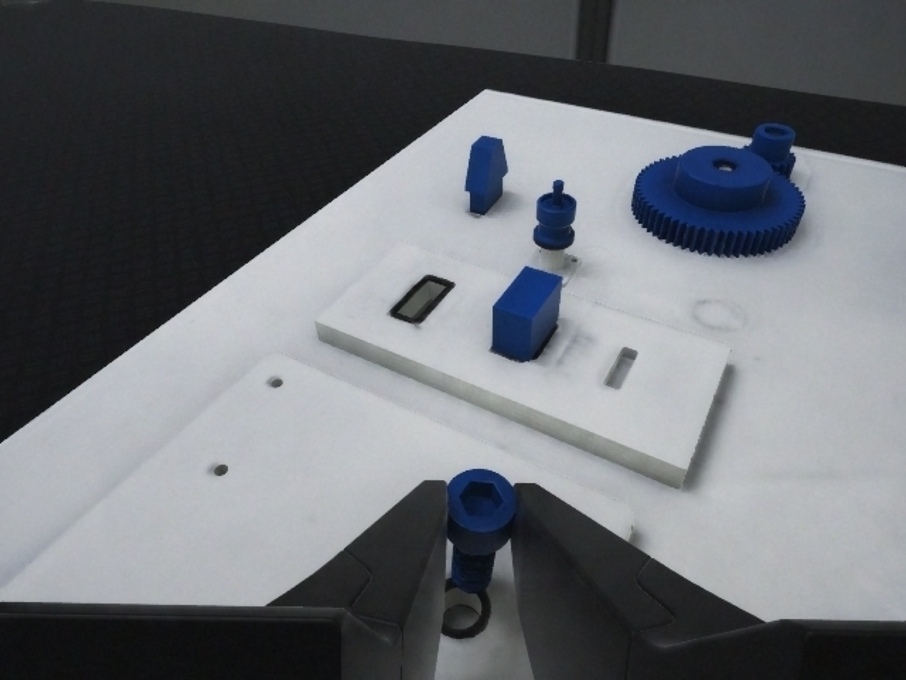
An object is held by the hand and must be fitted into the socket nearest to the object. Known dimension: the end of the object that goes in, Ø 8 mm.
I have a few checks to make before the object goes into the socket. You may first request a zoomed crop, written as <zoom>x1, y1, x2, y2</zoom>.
<zoom>380, 480, 580, 680</zoom>
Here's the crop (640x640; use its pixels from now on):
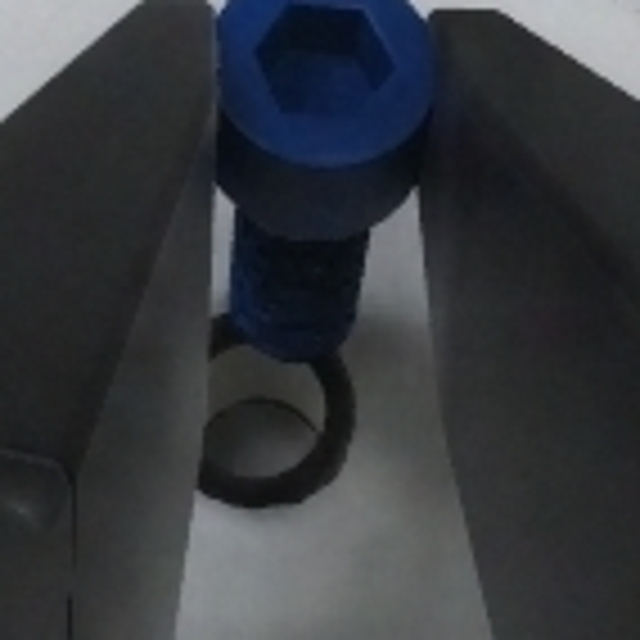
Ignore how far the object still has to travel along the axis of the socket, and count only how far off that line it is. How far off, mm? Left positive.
-2.5 mm
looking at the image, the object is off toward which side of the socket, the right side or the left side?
the right side
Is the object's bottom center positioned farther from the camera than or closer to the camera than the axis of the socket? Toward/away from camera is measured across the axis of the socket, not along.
Farther
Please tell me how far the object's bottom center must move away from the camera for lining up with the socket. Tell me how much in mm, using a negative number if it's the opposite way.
-3.9
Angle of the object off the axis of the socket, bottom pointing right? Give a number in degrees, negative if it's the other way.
-4
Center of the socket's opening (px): [256, 406]
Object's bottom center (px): [291, 304]
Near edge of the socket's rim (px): [258, 478]
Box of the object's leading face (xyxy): [227, 242, 356, 368]
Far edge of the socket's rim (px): [254, 337]
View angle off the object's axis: 26°
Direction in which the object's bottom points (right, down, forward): [-0.04, 0.73, 0.68]
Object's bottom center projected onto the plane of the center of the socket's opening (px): [292, 343]
